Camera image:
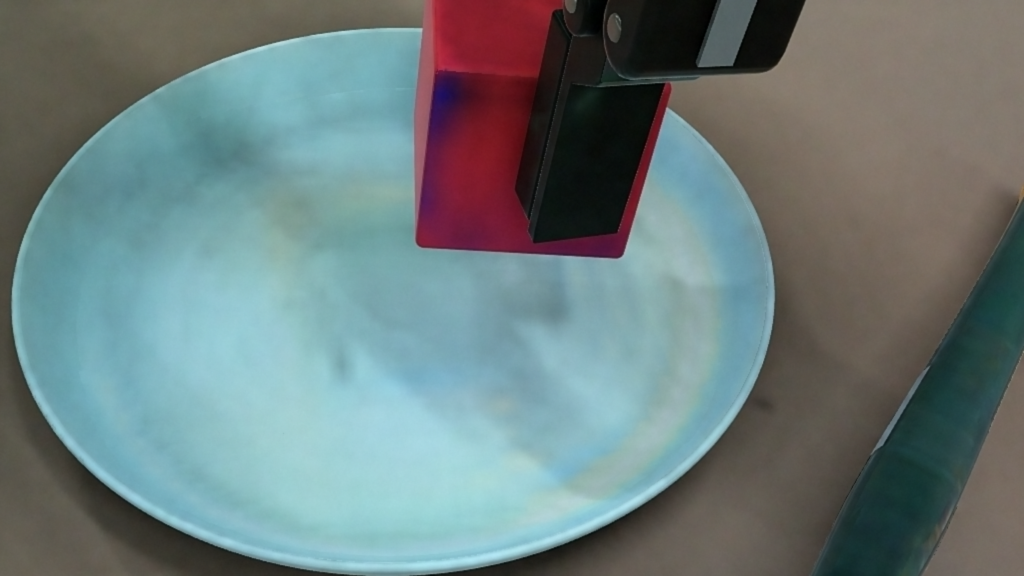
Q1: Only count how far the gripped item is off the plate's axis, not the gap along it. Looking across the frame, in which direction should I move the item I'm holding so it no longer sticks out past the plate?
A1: To the left.
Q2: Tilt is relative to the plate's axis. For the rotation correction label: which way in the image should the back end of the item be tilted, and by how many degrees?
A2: Left, 5°
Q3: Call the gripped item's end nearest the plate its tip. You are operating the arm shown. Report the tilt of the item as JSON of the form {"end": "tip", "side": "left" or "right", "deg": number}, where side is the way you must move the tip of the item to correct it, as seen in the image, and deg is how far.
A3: {"end": "tip", "side": "right", "deg": 5}
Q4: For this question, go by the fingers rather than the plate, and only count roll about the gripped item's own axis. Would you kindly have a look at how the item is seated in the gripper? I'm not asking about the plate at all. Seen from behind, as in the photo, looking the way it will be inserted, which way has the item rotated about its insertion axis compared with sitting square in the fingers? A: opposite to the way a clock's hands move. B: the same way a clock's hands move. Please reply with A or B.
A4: B
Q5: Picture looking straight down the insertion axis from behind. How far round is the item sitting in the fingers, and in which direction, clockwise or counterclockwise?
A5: 13° clockwise
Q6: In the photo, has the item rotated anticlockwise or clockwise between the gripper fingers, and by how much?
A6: It has rotated 13° clockwise between the fingers.
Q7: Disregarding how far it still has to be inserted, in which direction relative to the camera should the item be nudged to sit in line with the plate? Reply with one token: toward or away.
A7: toward
